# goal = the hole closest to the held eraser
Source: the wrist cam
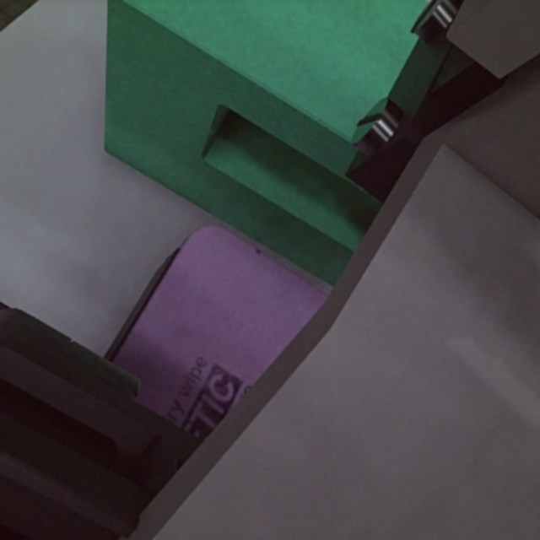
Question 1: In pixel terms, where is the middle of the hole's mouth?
(302, 189)
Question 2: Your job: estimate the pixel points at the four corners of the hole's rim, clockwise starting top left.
(219, 102), (422, 227), (368, 259), (198, 157)
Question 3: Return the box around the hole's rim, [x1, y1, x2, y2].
[198, 102, 422, 259]
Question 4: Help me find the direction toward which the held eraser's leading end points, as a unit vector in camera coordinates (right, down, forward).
[0.43, -0.82, 0.38]
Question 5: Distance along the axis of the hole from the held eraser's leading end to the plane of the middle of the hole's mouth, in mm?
16.0 mm
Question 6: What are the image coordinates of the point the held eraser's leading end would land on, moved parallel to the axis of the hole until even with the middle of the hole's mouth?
(291, 225)
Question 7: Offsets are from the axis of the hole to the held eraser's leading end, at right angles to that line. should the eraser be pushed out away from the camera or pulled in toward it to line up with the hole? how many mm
pulled in toward the camera, 22.9 mm
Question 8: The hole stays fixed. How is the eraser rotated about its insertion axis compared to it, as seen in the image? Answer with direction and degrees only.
clockwise 7 degrees
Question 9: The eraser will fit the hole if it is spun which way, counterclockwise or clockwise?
counterclockwise
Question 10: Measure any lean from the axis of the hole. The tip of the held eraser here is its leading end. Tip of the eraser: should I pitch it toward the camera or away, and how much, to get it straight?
Toward, 3°
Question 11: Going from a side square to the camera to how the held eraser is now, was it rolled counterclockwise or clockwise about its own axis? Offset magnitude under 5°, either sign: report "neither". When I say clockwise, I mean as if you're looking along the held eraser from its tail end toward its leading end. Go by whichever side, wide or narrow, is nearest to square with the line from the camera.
Clockwise
